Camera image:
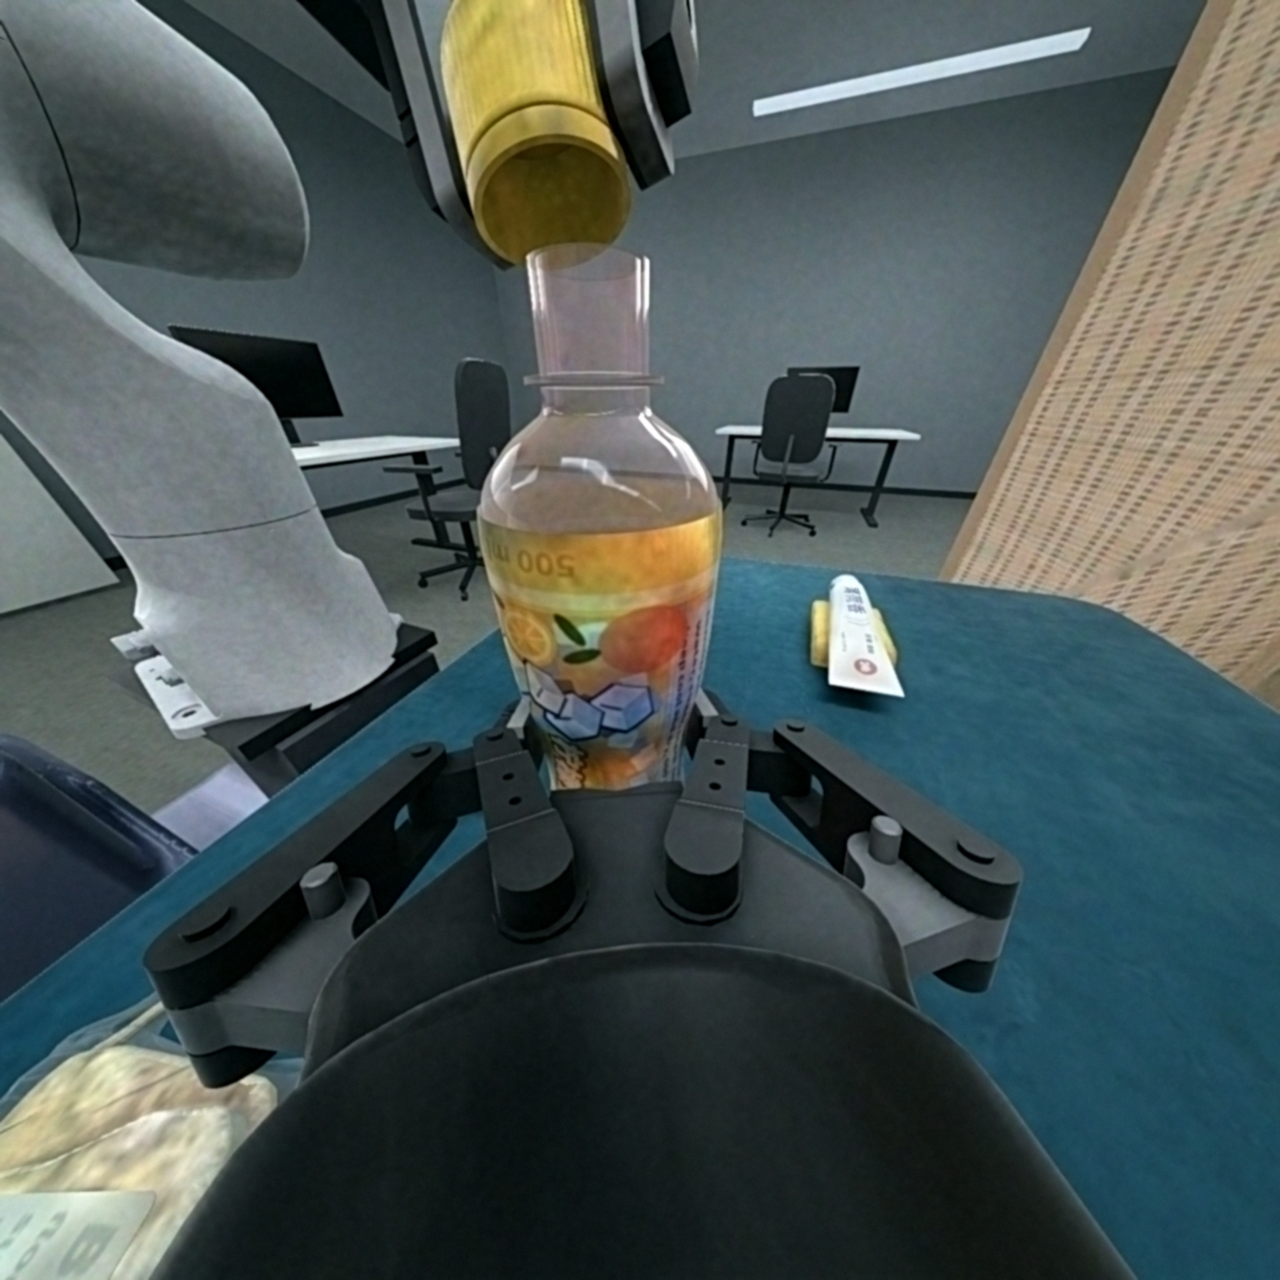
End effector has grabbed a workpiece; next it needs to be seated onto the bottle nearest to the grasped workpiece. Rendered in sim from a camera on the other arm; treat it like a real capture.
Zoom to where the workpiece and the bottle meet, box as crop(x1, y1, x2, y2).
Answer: crop(290, 0, 720, 430)
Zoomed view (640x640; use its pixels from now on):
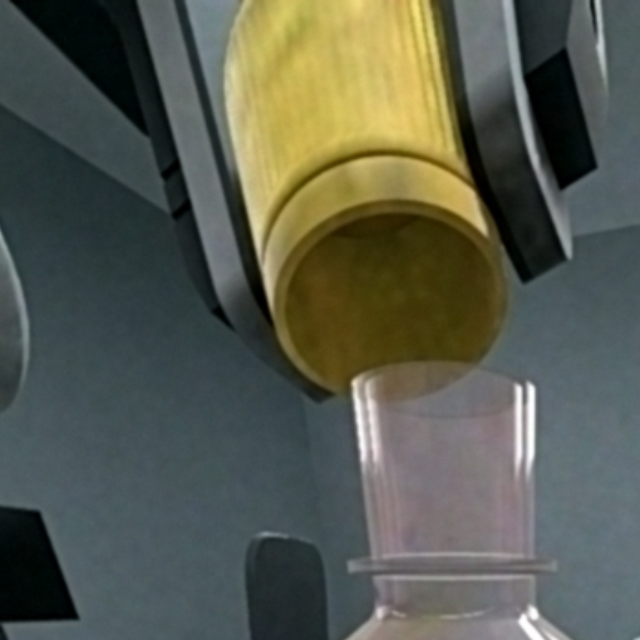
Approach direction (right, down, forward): [0.00, 0.84, 0.54]
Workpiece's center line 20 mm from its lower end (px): [353, 113]
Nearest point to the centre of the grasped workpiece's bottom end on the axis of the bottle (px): [440, 322]
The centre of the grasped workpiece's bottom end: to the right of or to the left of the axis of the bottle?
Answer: Left
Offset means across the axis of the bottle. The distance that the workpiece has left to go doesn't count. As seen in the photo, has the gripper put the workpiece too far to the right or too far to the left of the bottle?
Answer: It has put it too far to the left.
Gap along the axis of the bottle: 6.7 mm
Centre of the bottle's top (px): [444, 392]
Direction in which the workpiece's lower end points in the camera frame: [0.19, 0.94, 0.28]
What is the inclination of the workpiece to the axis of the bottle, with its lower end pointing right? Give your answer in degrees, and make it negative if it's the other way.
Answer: 9
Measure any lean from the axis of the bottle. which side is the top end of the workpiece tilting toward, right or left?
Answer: left
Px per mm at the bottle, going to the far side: 2.2
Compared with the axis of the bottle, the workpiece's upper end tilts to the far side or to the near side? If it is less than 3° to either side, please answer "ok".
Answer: Far side
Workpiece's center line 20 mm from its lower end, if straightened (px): [373, 60]
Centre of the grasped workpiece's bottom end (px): [394, 320]
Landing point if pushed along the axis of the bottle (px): [400, 390]
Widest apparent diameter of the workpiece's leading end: 236 px
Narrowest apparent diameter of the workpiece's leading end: 201 px
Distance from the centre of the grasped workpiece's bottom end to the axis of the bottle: 6.0 mm
